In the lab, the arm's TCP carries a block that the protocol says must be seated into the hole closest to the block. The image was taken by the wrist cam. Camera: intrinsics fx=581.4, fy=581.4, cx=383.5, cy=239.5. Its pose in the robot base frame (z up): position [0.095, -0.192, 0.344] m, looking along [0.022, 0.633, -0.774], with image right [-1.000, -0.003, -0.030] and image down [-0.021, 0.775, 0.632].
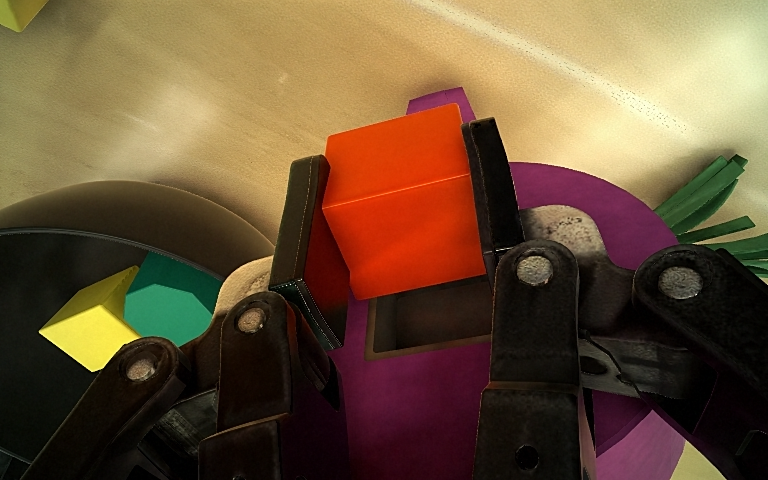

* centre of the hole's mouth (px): (445, 287)
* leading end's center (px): (421, 245)
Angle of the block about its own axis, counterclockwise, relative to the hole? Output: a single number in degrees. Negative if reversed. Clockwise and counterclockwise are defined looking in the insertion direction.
3
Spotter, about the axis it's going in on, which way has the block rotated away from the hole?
Counterclockwise
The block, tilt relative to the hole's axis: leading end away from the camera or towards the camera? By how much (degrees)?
0 degrees
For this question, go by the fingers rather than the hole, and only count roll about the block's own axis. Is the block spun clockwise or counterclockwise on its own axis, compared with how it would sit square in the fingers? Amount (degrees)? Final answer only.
counterclockwise, 3 degrees
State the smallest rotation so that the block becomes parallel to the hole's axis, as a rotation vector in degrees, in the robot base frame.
[0, 0, 1]
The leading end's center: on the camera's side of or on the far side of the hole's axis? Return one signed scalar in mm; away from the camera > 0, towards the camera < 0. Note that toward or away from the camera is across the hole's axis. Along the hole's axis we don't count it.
10.0
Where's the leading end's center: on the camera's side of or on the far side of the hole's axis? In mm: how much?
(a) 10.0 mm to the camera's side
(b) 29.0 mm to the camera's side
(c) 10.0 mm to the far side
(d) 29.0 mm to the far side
c
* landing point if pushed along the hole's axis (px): (428, 264)
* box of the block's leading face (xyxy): [356, 194, 496, 303]
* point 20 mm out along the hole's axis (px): (423, 223)
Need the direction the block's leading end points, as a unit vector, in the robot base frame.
[-0.28, 0.96, 0.01]
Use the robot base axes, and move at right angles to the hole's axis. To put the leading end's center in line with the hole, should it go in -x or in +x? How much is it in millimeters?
-x, 3.7 mm
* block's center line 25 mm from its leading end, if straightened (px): (392, 161)
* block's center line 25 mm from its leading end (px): (394, 160)
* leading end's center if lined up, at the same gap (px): (438, 267)
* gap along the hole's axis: 6.7 mm
